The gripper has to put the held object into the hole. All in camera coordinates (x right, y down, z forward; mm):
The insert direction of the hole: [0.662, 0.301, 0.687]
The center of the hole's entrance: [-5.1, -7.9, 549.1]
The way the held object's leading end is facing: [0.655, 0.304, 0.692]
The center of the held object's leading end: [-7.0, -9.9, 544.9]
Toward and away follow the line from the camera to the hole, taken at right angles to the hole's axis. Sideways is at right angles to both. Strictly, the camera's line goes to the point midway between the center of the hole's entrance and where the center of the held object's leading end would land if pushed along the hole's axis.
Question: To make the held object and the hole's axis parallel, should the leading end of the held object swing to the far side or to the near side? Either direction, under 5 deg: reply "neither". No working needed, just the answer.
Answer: neither
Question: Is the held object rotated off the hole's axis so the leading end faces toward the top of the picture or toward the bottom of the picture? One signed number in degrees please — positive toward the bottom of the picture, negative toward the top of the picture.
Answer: 0.3
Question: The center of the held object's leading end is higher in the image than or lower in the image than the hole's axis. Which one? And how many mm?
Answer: Higher, 1.1 mm
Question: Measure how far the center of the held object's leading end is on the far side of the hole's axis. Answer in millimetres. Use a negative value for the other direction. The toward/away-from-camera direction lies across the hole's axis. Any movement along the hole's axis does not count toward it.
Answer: -1.3
